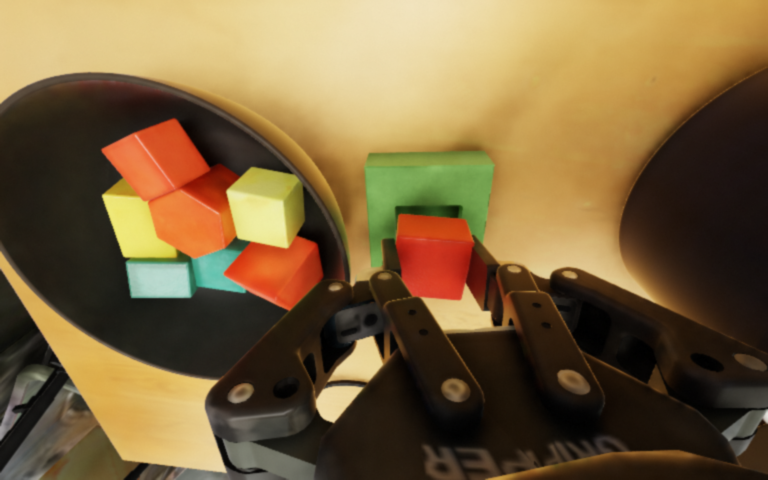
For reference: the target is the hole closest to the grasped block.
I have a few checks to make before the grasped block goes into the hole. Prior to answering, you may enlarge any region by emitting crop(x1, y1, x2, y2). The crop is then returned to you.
crop(380, 190, 490, 300)
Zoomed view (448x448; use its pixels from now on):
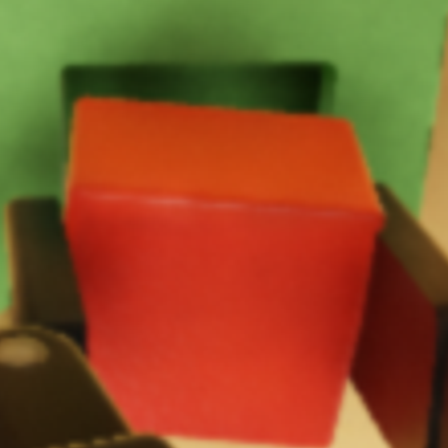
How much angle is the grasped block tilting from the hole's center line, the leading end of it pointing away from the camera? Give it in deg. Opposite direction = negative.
2
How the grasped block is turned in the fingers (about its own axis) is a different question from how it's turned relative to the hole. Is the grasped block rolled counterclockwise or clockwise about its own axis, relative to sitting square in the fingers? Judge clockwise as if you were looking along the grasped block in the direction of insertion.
Clockwise
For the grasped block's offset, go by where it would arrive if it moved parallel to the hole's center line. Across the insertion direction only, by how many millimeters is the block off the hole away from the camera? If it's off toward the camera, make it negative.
+1.5 mm
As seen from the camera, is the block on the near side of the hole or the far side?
far
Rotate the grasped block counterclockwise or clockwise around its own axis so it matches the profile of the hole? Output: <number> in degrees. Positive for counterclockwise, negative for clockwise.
5
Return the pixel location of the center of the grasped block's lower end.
(196, 221)
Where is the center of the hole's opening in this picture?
(193, 180)
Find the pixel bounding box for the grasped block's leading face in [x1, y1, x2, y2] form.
[54, 92, 353, 338]
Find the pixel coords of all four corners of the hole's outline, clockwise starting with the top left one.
(60, 64), (338, 62), (315, 286), (64, 284)
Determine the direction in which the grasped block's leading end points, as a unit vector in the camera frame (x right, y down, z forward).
[0.07, -0.49, 0.87]
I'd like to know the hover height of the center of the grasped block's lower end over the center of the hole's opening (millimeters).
8.6
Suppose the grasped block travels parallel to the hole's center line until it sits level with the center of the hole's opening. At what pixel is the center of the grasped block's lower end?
(192, 189)
